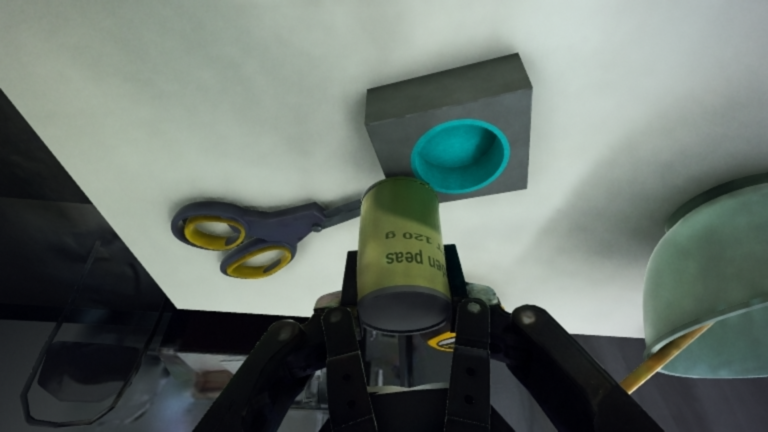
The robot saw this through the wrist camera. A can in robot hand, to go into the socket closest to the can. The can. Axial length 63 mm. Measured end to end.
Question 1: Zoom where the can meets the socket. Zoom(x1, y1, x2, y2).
zoom(270, 80, 590, 400)
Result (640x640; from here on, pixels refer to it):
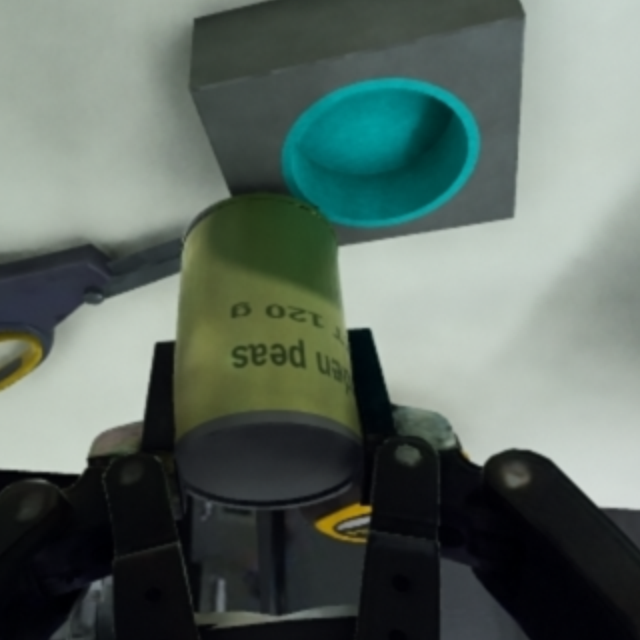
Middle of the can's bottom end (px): (259, 251)
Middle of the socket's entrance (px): (378, 160)
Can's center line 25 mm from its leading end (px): (264, 327)
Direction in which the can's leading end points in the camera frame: [-0.01, -0.77, 0.64]
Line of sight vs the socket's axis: 45°
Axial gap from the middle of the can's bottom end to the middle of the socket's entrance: 0.7 cm
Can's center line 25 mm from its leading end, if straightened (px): (261, 329)
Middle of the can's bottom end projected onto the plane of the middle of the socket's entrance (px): (259, 230)
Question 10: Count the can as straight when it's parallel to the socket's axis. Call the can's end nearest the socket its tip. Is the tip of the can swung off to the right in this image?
No.
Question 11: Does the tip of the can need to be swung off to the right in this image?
Yes.
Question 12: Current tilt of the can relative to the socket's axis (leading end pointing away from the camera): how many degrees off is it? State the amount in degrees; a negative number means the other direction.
2
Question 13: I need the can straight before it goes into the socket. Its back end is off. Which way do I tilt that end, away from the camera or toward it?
Away from the camera.
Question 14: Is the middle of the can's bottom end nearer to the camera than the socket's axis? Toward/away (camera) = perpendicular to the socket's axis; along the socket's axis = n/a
No
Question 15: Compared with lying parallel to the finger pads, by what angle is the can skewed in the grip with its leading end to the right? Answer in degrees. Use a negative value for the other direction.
0
